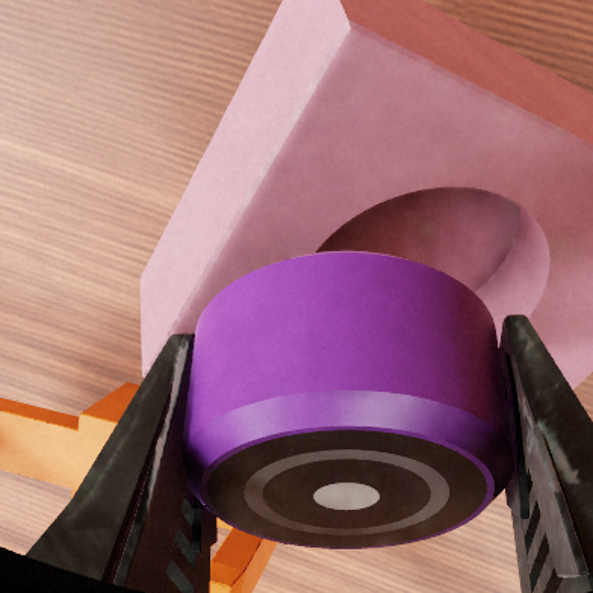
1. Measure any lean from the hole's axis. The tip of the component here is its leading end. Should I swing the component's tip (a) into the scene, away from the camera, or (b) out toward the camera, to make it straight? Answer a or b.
a
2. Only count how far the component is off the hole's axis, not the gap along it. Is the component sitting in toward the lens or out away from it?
in
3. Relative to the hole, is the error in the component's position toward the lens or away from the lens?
Toward the lens
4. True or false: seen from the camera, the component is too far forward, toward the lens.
True
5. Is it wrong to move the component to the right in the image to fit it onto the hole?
No
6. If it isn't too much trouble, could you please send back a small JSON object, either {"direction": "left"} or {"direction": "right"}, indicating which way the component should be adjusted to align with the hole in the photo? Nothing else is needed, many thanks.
{"direction": "right"}
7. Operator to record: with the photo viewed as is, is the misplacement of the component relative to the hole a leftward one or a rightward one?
Leftward
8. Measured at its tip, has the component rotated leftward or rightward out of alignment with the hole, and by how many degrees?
Rightward, 12°
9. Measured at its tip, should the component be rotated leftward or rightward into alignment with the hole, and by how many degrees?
Leftward, 12°
